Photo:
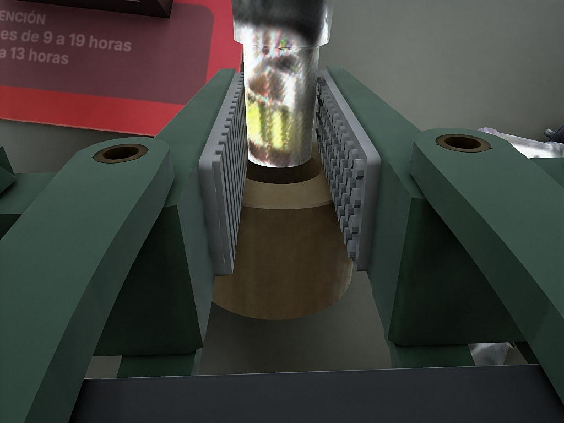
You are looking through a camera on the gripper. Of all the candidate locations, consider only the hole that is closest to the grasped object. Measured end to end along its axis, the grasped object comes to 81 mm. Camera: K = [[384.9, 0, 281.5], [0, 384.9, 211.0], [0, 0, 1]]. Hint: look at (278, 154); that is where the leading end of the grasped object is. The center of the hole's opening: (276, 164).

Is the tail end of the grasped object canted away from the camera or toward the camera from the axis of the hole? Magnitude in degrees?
Toward, 1°
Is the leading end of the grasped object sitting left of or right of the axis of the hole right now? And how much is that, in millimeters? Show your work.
Leading end at (278, 154), hole at (276, 164)
Gap along the axis ≈ 0.9 mm
Pushed straight in, it lands at (278, 157)
Its miss has a component of 1.2 px right
Scale that way ≈ 3.29 px/mm
Offset = 1.2 / 3.29 = 0.4 mm
Answer: Right, 0.4 mm
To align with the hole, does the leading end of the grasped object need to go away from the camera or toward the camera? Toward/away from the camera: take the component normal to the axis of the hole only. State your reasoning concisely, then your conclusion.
Leading end at (278, 154), hole at (276, 164)
Gap along the axis ≈ 0.9 mm
Pushed straight in, it lands at (278, 157)
Its miss has a component of 7.6 px away from the camera
Scale that way ≈ 1.21 px/mm
Offset = 7.6 / 1.21 = 6.3 mm
Answer: Toward
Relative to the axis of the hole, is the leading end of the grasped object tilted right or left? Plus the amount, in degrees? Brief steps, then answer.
Leading end at (278, 154)
30 mm back along its center line: (280, 50)
If it were straight, that would be at (281, 50)
The difference has a component of 1.1 px left
At about 3.68 px/mm, that's 1.1 / 3.68 = 0.3 mm
Its tail end leans asin(0.3 / 30) = 1° that way, so its leading end points right
Answer: Right, 1°
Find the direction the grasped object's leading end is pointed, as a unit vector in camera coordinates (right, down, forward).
[-0.03, 0.87, 0.50]
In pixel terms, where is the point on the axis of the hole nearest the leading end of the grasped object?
(276, 161)
